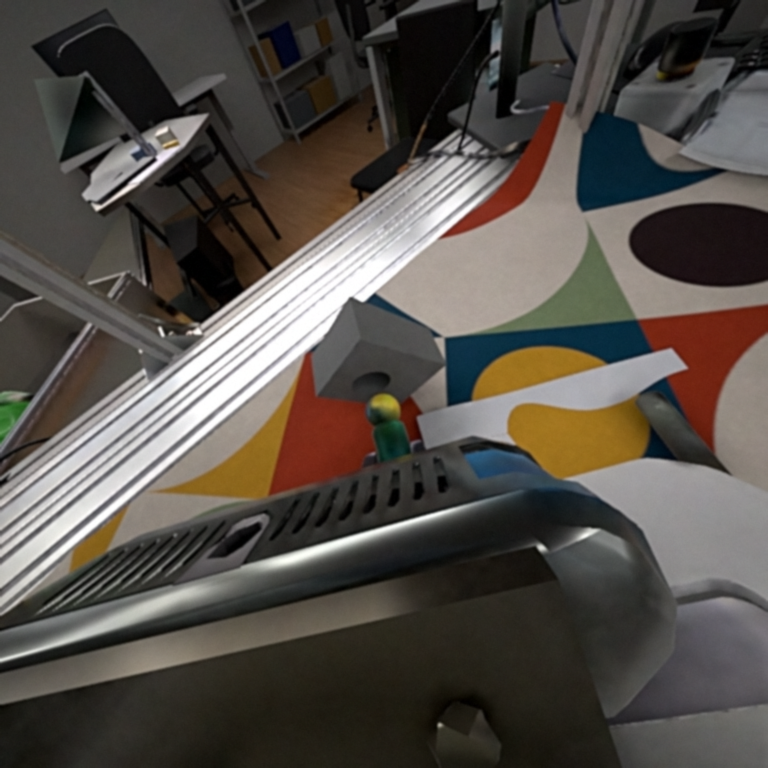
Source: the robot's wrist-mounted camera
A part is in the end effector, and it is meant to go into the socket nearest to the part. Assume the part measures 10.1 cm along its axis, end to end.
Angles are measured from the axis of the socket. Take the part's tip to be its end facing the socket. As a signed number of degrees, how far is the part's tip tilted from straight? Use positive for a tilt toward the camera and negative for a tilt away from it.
+14°
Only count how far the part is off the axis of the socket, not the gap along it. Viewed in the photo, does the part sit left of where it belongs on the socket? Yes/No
No
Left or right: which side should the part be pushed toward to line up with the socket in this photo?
left
